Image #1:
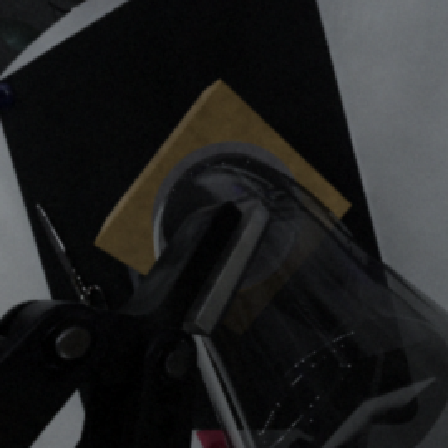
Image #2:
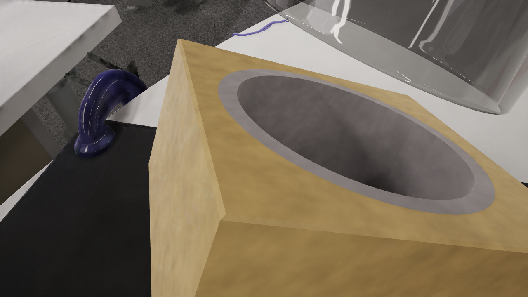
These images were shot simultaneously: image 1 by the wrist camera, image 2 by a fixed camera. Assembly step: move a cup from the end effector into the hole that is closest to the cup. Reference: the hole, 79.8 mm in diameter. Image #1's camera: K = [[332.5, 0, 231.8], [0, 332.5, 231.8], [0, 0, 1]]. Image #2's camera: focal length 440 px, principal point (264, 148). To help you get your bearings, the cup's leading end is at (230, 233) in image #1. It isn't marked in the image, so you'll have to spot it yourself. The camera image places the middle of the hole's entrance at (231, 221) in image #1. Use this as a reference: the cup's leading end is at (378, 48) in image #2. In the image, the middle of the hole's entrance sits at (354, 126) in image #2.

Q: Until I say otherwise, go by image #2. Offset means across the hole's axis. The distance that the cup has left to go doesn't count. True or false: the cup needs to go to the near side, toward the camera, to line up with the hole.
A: False
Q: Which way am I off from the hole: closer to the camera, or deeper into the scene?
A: Closer to the camera.
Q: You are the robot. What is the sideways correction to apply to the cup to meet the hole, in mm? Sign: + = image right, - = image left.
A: +2.9 mm
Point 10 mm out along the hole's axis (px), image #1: (235, 226)
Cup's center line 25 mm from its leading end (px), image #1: (245, 253)
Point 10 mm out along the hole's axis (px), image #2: (366, 98)
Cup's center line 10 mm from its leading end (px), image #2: (396, 15)
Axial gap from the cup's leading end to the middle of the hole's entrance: 26.5 mm
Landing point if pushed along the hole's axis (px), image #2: (343, 127)
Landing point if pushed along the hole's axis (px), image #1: (221, 220)
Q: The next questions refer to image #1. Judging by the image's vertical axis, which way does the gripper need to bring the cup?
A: Down
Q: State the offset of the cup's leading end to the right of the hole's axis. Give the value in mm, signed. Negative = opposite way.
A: -6.1
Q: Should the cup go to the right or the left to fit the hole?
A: It should go to the right.
